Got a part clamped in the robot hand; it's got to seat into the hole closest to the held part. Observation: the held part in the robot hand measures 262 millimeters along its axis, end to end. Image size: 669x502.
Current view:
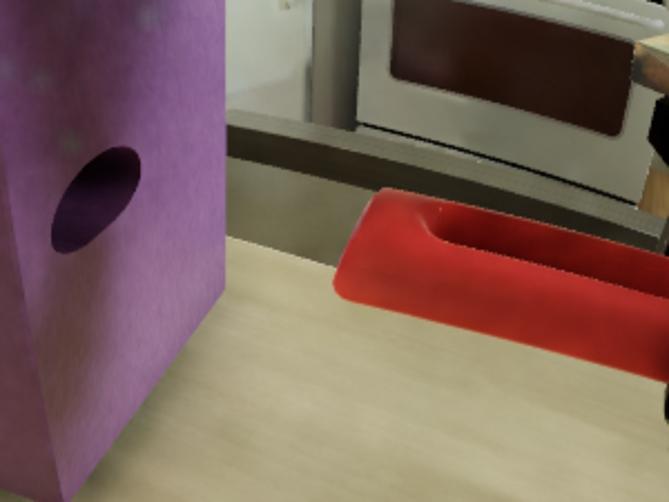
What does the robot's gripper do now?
Swing the part's tail end 3 deg further from the camera, pivoting on its leading end. Shift the part 1 mm further from the camera. Then slide it straight in.

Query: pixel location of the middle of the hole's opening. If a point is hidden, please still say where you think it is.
[99, 194]

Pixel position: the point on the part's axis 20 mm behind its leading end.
[530, 276]

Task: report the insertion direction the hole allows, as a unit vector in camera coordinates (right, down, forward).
[-0.92, -0.22, 0.33]

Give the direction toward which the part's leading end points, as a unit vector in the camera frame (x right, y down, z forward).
[-0.90, -0.25, 0.36]

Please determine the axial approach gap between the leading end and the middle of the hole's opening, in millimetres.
32

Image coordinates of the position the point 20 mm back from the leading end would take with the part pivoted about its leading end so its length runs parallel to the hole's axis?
[531, 271]

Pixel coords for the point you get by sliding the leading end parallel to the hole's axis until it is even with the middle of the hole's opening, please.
[96, 193]
